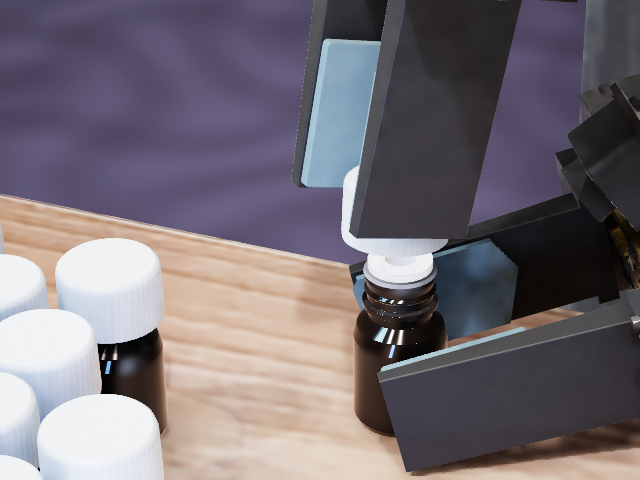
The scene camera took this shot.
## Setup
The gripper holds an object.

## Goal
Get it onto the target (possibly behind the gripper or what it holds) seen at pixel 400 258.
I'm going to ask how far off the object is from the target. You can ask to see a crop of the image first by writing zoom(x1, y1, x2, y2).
zoom(330, 190, 480, 340)
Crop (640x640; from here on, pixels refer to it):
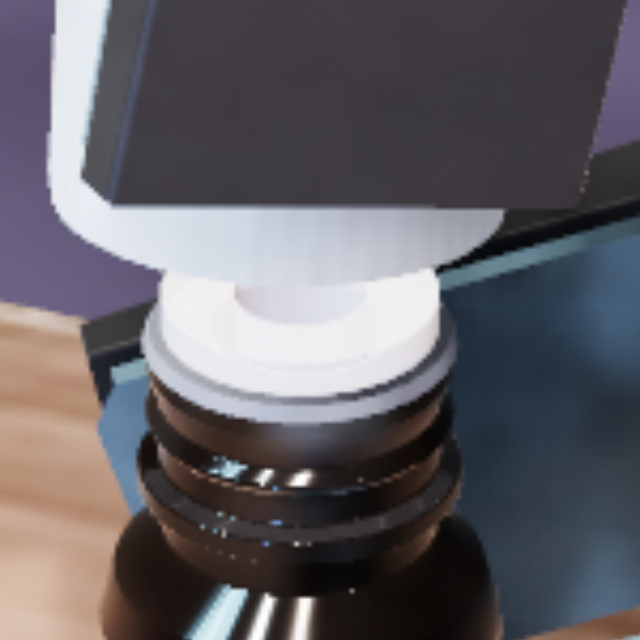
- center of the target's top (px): [300, 290]
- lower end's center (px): [277, 195]
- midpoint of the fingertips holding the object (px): [200, 68]
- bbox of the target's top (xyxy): [158, 219, 442, 363]
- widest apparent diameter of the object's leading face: 458 px
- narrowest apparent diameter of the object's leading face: 177 px
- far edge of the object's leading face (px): [277, 109]
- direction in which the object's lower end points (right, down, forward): [-0.02, 0.92, 0.39]
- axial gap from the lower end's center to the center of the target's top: 0.009 m
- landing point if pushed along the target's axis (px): [277, 319]
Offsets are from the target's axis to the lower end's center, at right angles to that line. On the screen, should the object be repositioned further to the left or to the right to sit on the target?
It should be repositioned further to the right.
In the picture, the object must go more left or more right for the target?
More right
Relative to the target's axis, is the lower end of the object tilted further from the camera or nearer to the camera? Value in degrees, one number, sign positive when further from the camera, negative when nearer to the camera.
-7
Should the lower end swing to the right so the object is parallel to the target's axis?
yes
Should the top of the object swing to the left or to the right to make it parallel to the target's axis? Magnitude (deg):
left, 2°
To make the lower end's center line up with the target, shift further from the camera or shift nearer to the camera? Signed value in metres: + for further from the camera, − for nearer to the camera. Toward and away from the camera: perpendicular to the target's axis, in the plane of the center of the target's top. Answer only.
+0.003
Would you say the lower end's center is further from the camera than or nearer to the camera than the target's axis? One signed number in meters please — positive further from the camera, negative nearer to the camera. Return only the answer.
-0.003
